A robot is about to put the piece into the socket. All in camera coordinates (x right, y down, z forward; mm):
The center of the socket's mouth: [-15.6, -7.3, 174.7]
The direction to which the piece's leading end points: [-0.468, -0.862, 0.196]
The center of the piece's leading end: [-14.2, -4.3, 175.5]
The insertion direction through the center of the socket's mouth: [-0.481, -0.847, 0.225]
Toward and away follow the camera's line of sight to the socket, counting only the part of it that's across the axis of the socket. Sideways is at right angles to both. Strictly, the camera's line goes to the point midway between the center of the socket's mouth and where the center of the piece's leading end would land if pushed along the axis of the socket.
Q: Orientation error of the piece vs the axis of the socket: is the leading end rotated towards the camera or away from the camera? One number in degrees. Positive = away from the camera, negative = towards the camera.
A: -2
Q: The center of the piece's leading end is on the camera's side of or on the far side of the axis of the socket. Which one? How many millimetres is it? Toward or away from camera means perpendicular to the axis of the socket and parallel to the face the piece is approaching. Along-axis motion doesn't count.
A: 2 mm to the far side
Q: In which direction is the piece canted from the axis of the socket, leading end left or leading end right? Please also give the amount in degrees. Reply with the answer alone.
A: 1 deg right
